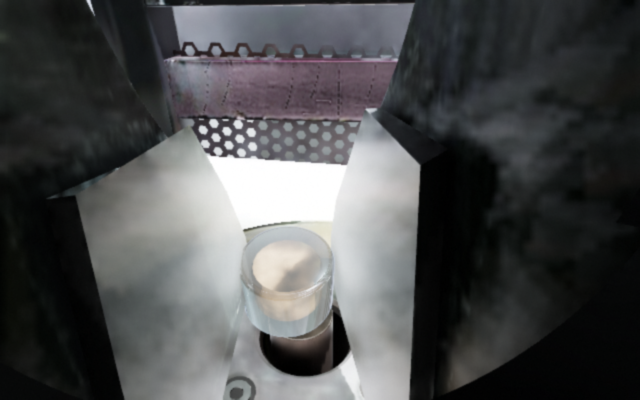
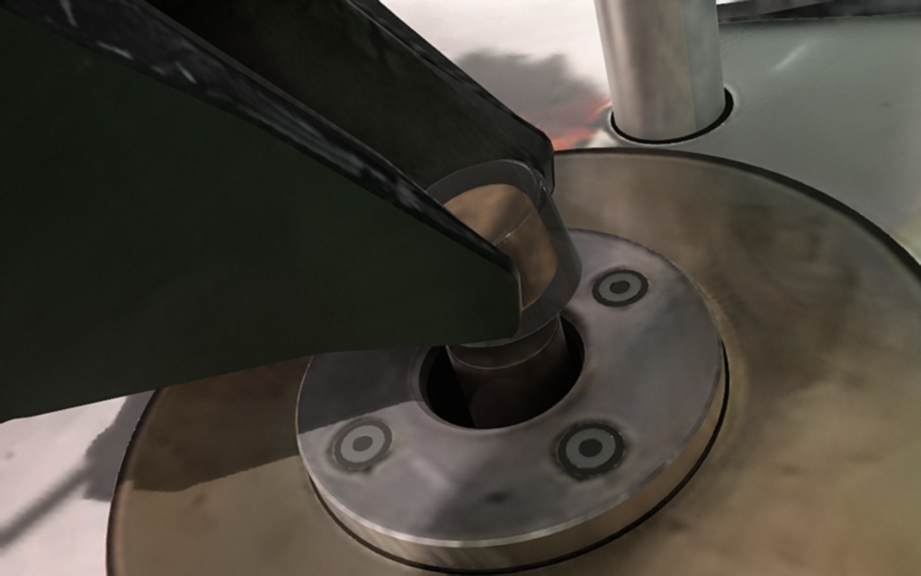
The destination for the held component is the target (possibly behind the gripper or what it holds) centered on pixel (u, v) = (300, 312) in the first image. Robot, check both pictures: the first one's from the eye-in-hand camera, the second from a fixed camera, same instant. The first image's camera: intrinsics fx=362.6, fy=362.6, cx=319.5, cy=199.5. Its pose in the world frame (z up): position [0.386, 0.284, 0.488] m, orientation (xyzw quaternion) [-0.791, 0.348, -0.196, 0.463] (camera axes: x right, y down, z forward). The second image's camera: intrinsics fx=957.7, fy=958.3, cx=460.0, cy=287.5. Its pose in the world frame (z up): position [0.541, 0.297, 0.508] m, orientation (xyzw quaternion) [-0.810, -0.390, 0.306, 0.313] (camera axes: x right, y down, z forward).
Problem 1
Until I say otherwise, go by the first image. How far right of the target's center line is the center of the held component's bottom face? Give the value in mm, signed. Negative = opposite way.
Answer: -3
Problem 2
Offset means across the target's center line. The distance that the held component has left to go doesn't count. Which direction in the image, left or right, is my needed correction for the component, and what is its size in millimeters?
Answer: Right, 3 mm
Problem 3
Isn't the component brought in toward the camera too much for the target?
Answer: No
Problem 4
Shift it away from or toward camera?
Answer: Toward
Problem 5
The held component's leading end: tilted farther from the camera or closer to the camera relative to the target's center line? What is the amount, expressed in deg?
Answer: 10° farther
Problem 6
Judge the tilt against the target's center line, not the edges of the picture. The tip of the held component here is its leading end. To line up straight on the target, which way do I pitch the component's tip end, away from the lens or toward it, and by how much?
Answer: Toward the lens, 10°
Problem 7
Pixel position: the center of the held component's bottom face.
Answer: [288, 298]
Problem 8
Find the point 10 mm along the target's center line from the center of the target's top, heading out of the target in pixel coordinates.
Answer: [299, 286]
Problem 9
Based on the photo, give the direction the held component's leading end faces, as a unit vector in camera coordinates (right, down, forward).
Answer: [-0.02, 0.77, 0.63]
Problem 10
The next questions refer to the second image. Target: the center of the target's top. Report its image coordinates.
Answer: [500, 325]
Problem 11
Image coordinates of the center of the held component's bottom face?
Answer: [508, 291]
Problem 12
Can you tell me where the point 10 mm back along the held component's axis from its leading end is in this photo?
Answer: [483, 244]
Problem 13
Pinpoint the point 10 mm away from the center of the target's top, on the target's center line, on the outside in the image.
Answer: [485, 277]
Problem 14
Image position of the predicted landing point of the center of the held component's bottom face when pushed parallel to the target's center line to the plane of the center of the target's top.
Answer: [514, 311]
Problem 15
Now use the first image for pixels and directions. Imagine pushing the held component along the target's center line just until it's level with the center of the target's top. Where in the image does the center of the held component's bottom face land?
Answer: [289, 308]
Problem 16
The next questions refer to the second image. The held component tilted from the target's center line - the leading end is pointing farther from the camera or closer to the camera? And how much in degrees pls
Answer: 3° closer
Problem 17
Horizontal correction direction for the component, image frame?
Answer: left
